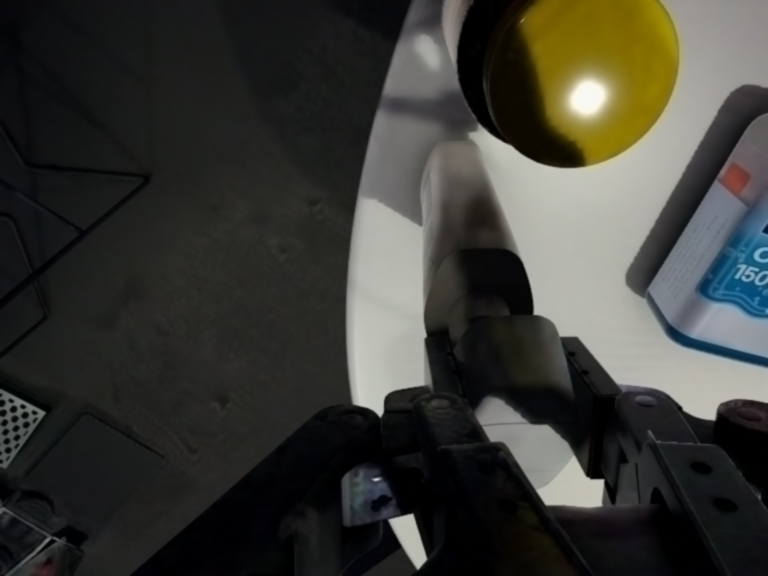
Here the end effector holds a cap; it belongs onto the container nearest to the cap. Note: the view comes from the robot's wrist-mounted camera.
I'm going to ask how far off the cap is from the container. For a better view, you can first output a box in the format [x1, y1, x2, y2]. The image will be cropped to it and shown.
[380, 270, 610, 500]
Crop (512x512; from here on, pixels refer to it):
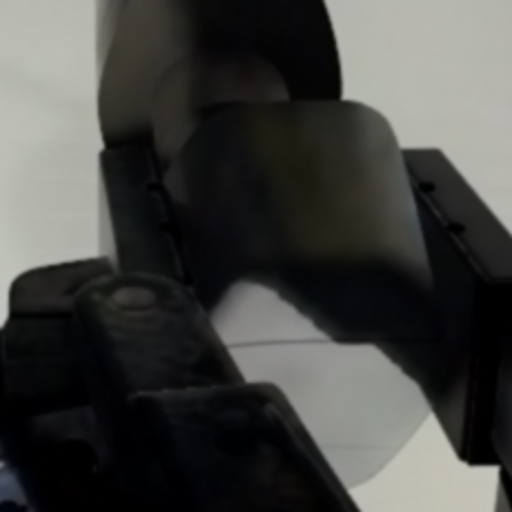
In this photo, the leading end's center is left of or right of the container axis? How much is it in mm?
right, 3.6 mm
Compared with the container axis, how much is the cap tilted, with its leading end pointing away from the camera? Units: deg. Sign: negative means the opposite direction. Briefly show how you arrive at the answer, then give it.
Leading end at x=275, y=230
20 mm back along its center line: x=305, y=372
If it were straight, that would be at x=301, y=350
The difference has a component of 24.9 px away from the camera
At about 6.5 px/mm, that's 24.9 / 6.5 = 3.8 mm
Its rear end leans asin(3.8 / 20) = 11° that way, so its leading end points towards the camera
So: -11
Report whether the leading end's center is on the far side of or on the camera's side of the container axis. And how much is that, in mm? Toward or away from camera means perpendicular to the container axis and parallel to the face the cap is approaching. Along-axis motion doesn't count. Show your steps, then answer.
Leading end at x=275, y=230, container at x=231, y=161
Gap along the axis ≈ 6.4 mm
Pushed straight on, it lands at x=268, y=197
Its miss has a component of 42.1 px away from the camera
Scale that way ≈ 6.29 px/mm
Offset = 42.1 / 6.29 = 6.7 mm
So: far side, 6.7 mm
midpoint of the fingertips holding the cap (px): x=262, y=223
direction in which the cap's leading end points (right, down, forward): [-0.01, -0.68, 0.73]
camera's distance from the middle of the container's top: 16.5 cm
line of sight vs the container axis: 38 degrees
